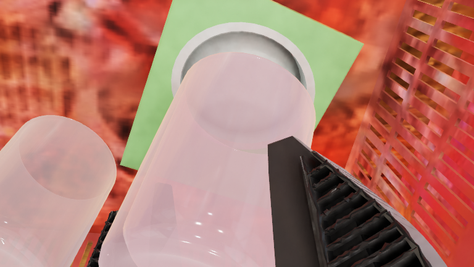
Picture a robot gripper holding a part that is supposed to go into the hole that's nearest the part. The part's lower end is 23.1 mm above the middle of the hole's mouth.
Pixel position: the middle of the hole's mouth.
(244, 91)
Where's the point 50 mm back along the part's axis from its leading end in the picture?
(221, 188)
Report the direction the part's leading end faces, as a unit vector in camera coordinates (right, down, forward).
[0.22, -0.64, 0.74]
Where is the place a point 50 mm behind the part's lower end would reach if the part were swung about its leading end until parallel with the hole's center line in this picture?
(261, 164)
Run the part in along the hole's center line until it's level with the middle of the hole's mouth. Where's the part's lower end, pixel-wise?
(243, 91)
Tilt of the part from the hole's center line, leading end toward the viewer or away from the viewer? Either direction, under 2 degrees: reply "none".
toward
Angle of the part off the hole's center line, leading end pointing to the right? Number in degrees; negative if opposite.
19.2
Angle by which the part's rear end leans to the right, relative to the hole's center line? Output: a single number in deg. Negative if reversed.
-19.2
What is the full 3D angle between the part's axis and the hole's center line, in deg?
21.5 degrees
